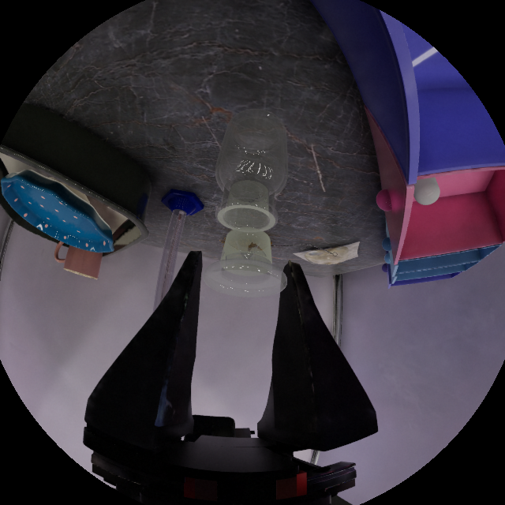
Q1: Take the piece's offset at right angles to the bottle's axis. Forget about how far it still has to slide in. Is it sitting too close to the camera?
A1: Yes

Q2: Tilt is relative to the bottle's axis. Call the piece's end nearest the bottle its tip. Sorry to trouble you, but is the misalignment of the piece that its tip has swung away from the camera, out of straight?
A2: Yes

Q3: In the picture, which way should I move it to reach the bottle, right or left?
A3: left

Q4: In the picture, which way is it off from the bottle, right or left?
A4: right
